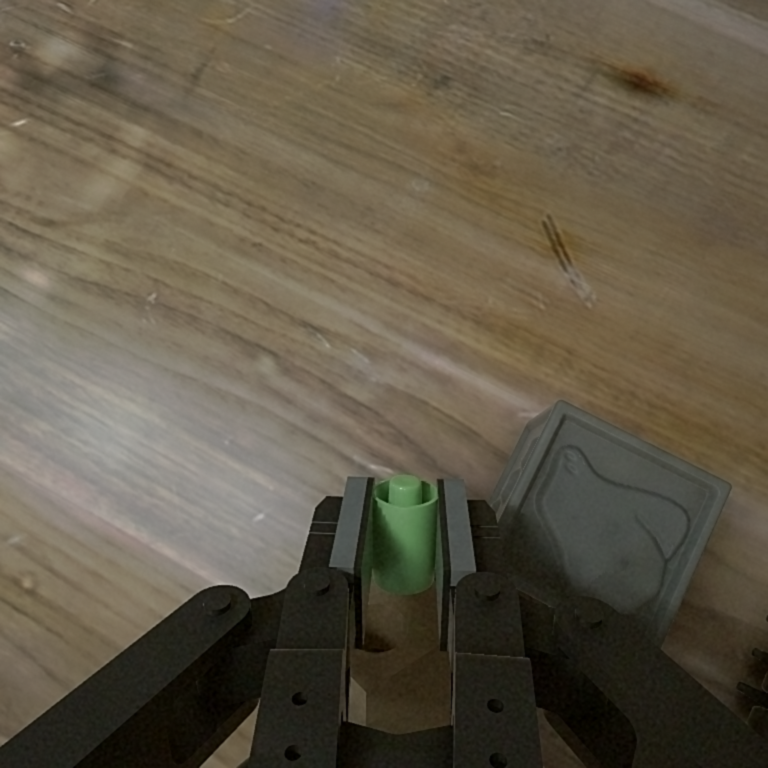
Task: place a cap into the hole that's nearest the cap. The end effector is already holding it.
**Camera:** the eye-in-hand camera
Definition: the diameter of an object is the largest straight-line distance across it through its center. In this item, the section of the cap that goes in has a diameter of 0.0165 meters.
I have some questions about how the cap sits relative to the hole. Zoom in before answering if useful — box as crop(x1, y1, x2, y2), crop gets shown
crop(220, 390, 540, 710)
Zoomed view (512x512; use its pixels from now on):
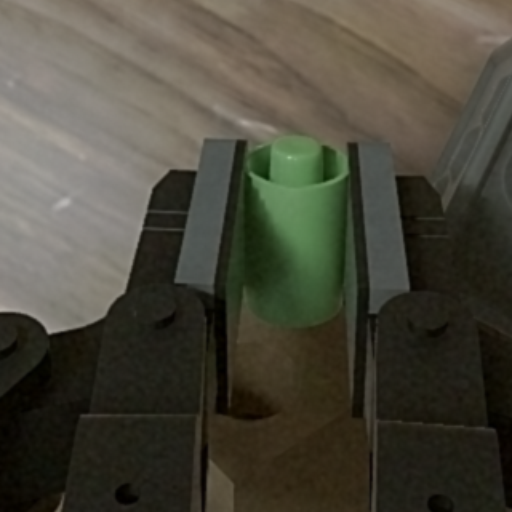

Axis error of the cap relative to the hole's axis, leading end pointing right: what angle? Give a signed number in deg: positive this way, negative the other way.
0

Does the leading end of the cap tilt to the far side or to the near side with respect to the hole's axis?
near side

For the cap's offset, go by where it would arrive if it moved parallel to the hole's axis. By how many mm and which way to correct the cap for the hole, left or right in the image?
7.0 mm left

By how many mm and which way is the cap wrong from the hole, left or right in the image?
7.0 mm right
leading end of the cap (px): (293,299)
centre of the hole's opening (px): (248,379)
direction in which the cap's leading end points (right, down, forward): [-0.01, 0.96, 0.29]
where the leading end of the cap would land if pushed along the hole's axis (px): (290,380)
